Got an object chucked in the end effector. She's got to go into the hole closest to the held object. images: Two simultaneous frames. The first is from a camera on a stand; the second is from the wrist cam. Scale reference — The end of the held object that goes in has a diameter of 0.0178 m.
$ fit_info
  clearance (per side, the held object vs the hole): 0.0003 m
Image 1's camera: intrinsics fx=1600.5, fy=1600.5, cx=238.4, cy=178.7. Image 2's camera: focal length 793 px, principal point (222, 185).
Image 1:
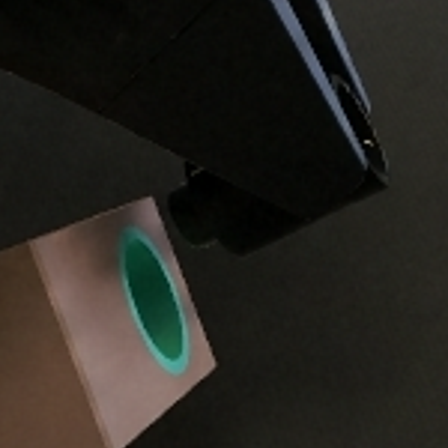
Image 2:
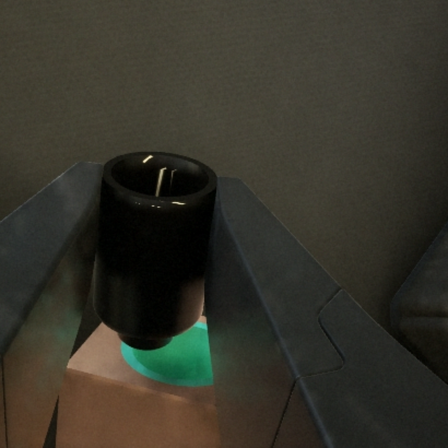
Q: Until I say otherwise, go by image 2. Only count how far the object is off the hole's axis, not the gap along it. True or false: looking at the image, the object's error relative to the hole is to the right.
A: False

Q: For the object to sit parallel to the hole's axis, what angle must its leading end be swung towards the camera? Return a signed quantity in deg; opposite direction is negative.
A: 6

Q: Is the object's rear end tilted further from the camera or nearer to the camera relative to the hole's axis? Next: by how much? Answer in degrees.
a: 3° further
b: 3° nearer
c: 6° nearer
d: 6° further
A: c

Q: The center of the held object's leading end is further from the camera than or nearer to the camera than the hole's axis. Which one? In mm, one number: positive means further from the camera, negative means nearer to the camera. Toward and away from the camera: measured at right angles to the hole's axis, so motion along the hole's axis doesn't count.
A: -7.5

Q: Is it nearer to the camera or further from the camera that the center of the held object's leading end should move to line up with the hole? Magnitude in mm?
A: 7.5 mm further
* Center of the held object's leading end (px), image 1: (183, 220)
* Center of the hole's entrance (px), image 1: (154, 299)
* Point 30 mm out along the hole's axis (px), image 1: (349, 228)
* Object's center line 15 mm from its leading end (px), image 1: (272, 175)
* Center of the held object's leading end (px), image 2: (145, 334)
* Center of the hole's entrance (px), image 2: (183, 350)
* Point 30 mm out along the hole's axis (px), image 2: (203, 193)
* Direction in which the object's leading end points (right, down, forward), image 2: [-0.12, 0.90, 0.42]
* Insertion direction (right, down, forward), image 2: [-0.12, 0.94, 0.32]
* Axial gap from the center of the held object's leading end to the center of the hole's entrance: 6.7 mm
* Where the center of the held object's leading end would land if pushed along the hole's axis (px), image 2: (141, 369)
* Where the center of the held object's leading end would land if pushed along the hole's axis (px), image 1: (141, 236)

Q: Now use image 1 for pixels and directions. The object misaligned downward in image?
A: No

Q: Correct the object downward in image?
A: Yes
